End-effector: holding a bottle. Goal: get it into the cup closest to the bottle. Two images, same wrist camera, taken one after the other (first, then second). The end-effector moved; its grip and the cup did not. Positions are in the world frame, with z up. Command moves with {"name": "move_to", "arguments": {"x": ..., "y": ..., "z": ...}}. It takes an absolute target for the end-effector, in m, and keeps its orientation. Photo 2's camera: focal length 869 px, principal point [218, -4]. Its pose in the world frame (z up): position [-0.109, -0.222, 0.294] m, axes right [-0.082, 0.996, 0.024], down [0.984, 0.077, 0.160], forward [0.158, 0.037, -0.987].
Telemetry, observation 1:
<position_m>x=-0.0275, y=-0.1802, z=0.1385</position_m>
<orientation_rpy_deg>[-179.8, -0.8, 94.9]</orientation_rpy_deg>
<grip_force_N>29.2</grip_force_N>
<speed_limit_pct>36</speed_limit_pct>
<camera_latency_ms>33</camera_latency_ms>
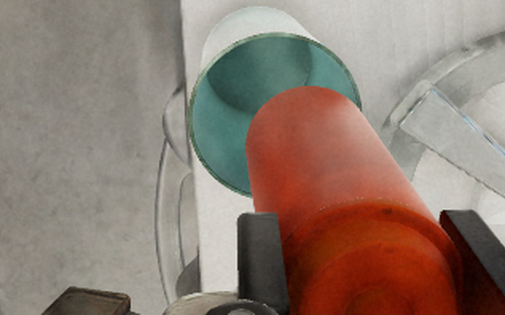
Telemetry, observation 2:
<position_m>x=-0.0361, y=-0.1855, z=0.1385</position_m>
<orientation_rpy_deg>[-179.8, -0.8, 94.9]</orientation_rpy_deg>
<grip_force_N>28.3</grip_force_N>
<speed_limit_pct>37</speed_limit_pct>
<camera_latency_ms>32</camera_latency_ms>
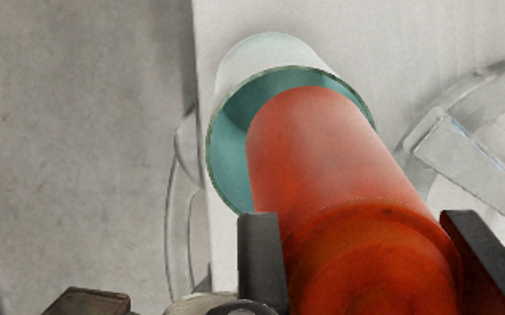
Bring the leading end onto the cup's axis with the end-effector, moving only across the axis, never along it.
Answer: {"name": "move_to", "arguments": {"x": -0.0342, "y": -0.1896, "z": 0.1385}}
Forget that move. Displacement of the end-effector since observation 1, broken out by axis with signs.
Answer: x=-0.0086, y=-0.0053, z=0.0000
